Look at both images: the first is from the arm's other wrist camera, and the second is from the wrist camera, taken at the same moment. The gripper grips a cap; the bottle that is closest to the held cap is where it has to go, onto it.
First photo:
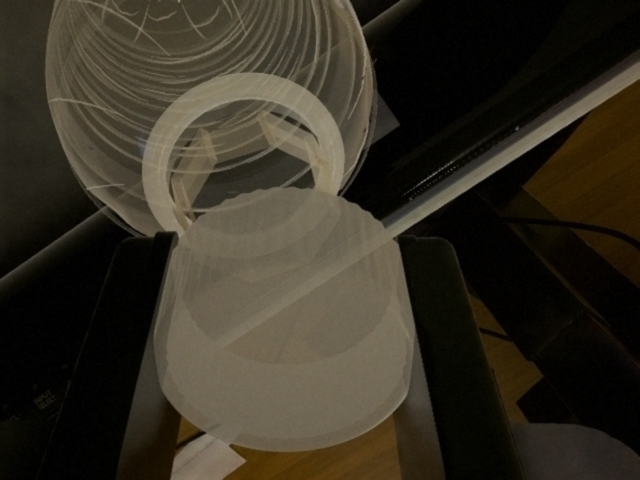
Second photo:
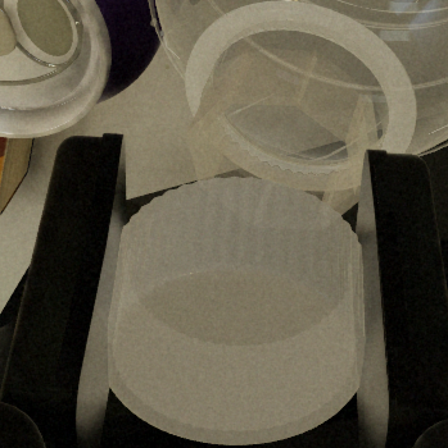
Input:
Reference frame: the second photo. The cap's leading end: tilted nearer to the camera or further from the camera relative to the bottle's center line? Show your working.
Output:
Leading end at [239, 270]
10 mm back along its center line: [235, 339]
If it were straight, that would be at [214, 338]
The difference has a component of 4.5 px nearer to the camera
At about 5.87 px/mm, that's 4.5 / 5.87 = 0.8 mm
Its rear end leans asin(0.8 / 10) = 5° that way, so its leading end points further from the camera
Final answer: further
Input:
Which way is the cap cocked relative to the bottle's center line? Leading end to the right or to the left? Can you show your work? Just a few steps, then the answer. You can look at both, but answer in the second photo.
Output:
Leading end at [239, 270]
10 mm back along its center line: [235, 339]
If it were straight, that would be at [214, 338]
The difference has a component of 19.9 px to the right
At about 9.24 px/mm, that's 19.9 / 9.24 = 2.2 mm
Its rear end leans asin(2.2 / 10) = 13° that way, so its leading end points to the left
Final answer: left
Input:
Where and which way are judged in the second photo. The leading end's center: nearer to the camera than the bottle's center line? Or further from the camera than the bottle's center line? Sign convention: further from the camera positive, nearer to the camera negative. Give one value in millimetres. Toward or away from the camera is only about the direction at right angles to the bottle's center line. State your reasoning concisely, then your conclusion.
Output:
The second photo: leading end at [239, 270], bottle at [276, 165]
The first photo: leading end at [287, 289], bottle at [261, 213]
Let g be the gap along the axis, d the offset away from the second photo's camera, and s the offset to the right in the second photo
s ≈ 0.3 mm
In the second photo it looks 12.7 mm out along the axis: 0.7 g + 0.71 d = 12.7
In the first photo it looks 9.7 mm out along the axis: 0.53 g - 0.75 d - 0.39 s = 9.7
Solving: g = 18.3 mm, d = -0.2 mm
Final answer: -0.2
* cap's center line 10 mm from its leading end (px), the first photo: [287, 346]
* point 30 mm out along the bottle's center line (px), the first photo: [315, 352]
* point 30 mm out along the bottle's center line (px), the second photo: [206, 351]
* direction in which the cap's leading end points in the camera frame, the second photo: [-0.02, -0.54, 0.84]
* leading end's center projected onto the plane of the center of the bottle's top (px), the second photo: [278, 165]
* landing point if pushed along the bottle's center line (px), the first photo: [259, 214]
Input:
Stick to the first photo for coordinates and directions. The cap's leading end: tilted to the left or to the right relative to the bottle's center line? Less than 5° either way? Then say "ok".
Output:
right
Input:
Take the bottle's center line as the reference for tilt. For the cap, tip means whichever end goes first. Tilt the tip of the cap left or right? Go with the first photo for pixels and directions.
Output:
Left
